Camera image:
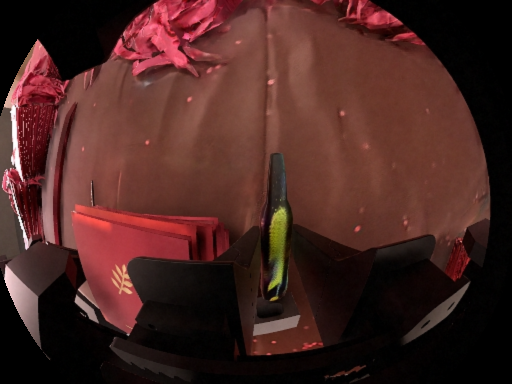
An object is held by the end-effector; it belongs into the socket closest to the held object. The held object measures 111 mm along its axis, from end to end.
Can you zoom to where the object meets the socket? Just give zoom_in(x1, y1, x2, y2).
zoom_in(220, 240, 350, 370)
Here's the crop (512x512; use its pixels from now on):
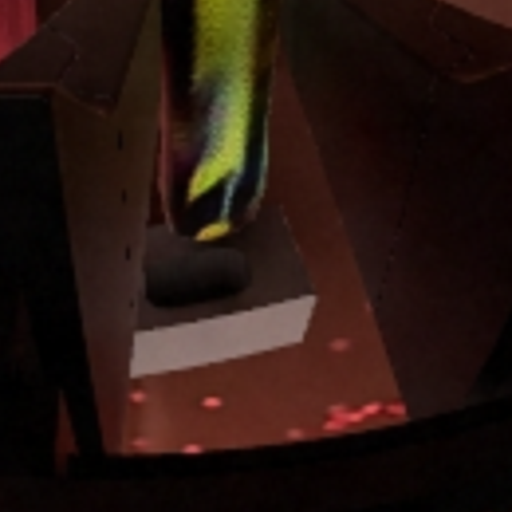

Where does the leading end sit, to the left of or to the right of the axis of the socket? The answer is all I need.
Right

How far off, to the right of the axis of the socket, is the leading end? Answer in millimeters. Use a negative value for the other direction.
1.9

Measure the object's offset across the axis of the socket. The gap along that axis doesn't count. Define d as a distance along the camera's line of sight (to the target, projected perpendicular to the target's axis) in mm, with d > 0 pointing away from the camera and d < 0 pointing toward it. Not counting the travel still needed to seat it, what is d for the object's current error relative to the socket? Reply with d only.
11.3

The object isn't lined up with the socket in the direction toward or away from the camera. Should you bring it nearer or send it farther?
Nearer

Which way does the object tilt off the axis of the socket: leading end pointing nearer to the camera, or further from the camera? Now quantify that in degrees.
1° nearer

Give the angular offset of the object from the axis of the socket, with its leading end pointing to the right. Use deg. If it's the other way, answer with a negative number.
0
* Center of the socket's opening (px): (196, 278)
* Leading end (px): (209, 230)
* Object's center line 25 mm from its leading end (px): (214, 153)
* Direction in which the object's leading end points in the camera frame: [0.03, 0.92, 0.38]
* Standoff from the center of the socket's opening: 1.0 mm
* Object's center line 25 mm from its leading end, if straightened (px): (215, 155)
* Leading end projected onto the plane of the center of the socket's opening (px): (209, 232)
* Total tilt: 1°
